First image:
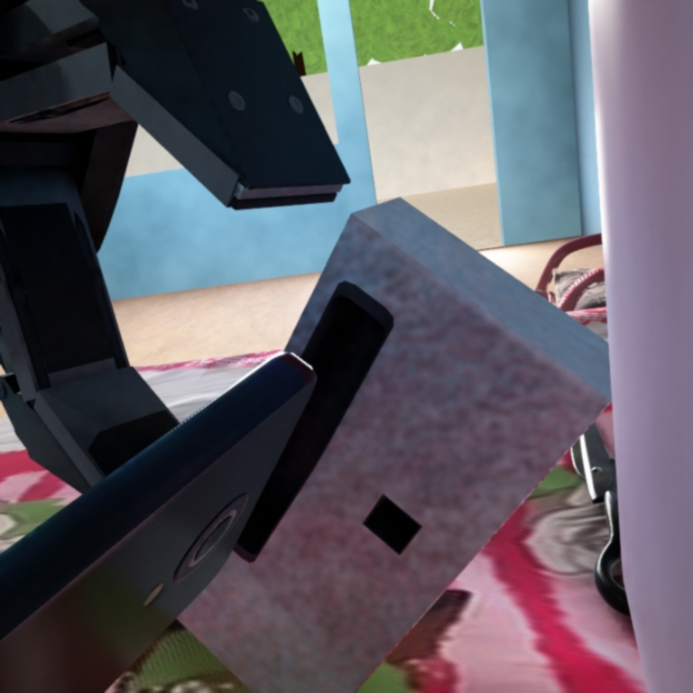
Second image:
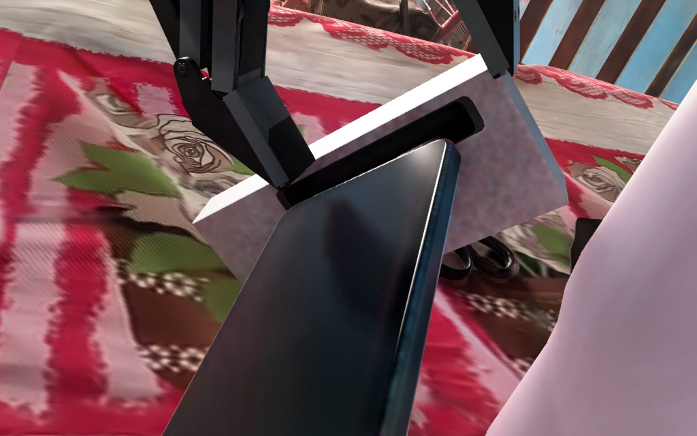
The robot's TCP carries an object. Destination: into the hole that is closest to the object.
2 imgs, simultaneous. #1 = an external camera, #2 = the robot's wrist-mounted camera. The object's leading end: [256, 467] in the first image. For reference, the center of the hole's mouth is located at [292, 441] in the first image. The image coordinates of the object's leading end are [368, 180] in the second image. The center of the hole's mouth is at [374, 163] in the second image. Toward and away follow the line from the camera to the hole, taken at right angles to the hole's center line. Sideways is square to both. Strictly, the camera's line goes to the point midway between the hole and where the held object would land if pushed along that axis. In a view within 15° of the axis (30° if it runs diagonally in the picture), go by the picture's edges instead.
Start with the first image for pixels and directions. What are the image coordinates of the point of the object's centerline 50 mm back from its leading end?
[84, 623]
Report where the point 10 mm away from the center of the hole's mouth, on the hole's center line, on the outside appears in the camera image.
[268, 459]
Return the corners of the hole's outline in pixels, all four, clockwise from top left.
[338, 289], [392, 331], [256, 560], [217, 524]
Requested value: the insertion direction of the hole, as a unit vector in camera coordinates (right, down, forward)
[0.50, -0.32, 0.81]
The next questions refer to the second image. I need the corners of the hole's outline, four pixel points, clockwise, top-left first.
[280, 191], [460, 99], [479, 132], [301, 218]
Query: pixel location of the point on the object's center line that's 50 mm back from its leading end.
[334, 265]
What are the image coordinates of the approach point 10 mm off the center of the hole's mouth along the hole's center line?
[369, 175]
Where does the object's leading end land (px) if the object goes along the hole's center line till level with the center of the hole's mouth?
[374, 163]
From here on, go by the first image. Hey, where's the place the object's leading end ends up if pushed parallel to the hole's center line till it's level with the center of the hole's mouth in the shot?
[292, 440]
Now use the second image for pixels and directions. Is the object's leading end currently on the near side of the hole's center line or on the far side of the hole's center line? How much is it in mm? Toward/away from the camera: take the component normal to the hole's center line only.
near side, 0.3 mm
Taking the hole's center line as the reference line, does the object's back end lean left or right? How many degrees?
left, 0.8°
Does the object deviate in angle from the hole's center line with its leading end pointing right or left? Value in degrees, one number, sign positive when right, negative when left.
0.8
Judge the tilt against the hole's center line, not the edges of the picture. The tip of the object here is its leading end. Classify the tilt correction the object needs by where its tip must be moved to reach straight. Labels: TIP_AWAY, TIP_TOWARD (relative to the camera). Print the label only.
TIP_AWAY
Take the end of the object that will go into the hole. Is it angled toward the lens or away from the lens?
Toward the lens
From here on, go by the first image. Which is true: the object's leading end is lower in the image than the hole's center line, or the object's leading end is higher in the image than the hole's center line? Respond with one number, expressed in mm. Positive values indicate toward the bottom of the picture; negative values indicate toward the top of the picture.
-0.2
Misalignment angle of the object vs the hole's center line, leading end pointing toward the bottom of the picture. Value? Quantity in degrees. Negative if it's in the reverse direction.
-3.9
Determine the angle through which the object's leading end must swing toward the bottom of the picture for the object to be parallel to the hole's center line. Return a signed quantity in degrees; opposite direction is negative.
3.9
